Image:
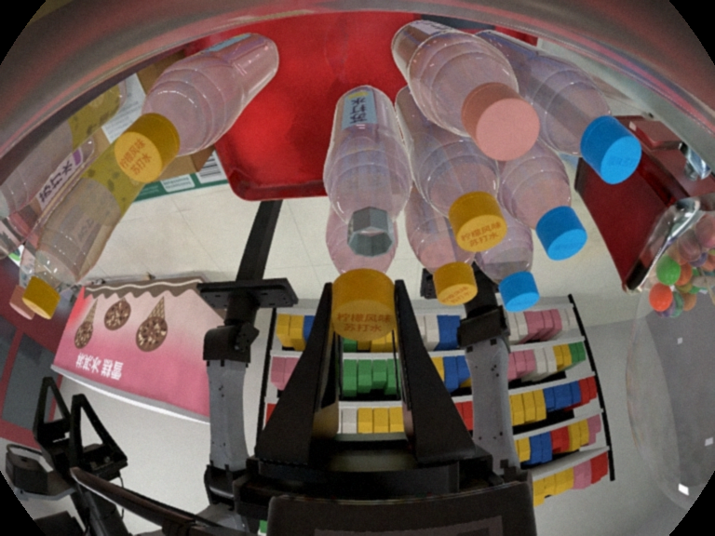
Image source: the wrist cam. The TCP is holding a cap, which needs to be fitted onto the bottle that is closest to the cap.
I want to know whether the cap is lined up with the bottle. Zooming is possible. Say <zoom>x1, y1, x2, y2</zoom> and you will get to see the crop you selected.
<zoom>280, 210, 450, 380</zoom>
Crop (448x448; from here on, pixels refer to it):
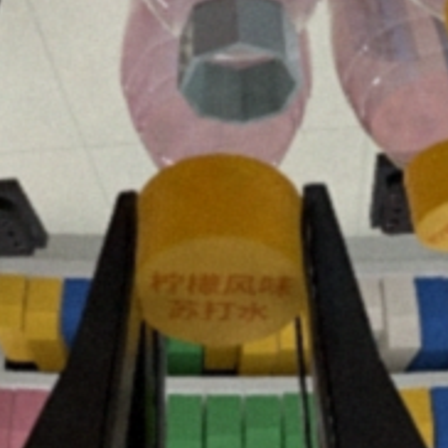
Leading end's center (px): [219, 218]
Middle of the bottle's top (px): [241, 87]
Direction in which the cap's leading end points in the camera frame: [0.00, -0.65, 0.76]
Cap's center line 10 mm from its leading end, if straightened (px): [219, 266]
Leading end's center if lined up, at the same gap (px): [245, 211]
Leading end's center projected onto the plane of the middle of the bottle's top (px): [217, 95]
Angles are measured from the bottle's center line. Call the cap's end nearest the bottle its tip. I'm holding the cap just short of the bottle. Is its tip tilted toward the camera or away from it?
Away from the camera.
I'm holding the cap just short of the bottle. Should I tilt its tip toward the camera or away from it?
Toward the camera.
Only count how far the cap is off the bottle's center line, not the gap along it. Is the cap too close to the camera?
No.
